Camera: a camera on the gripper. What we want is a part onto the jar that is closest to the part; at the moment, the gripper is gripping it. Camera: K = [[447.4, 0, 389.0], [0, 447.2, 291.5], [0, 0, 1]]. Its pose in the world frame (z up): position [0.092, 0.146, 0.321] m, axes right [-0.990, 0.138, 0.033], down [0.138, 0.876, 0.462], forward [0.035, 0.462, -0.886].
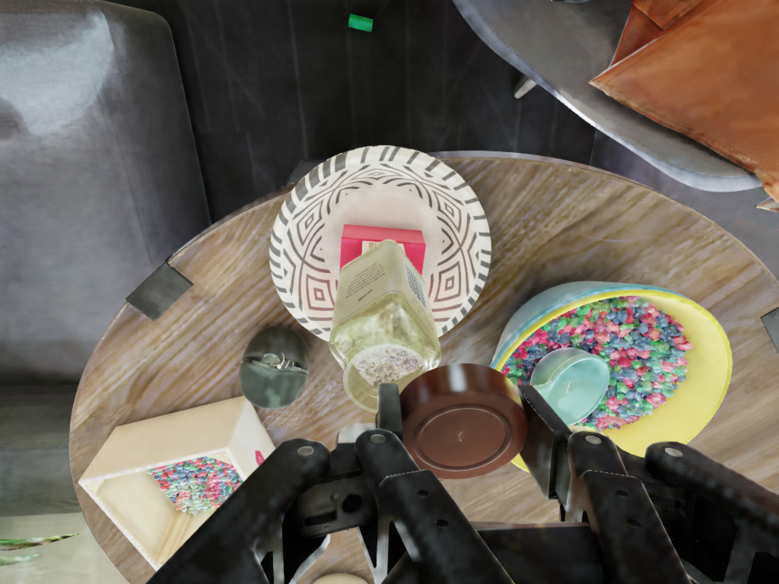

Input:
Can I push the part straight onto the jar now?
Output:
No. Tilt the part's rear end 5.2° toward the camera, pivoting on its leading end. Shift the part 25.3 mm left and 9.9 mm away from the camera. Then guide it straight on.
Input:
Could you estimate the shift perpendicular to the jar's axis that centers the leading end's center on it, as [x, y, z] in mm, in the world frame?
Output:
[25.4, 9.8, 0.0]
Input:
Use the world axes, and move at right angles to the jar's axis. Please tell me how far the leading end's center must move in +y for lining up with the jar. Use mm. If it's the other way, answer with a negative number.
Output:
9.8
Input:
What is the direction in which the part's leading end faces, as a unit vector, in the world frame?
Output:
[-0.02, -0.09, -1.00]
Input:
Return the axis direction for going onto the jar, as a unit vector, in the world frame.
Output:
[0.00, 0.00, -1.00]
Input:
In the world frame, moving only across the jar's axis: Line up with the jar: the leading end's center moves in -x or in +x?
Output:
+x
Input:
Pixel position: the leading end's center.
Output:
(456, 410)
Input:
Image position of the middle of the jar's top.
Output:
(387, 380)
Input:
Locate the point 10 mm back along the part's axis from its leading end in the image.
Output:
(461, 433)
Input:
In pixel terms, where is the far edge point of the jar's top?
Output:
(393, 413)
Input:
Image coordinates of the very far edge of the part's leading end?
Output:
(459, 451)
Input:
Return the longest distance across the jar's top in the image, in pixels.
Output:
88 px
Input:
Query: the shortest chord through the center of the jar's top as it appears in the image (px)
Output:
70 px
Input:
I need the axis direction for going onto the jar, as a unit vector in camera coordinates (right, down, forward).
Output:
[-0.03, -0.46, 0.89]
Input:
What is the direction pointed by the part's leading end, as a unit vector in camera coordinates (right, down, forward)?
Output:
[-0.03, -0.54, 0.84]
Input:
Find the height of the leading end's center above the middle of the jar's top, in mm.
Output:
34.0 mm
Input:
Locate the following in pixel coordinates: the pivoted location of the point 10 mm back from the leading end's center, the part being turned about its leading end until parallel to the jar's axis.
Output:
(461, 431)
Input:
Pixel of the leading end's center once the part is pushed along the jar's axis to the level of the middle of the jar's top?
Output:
(443, 354)
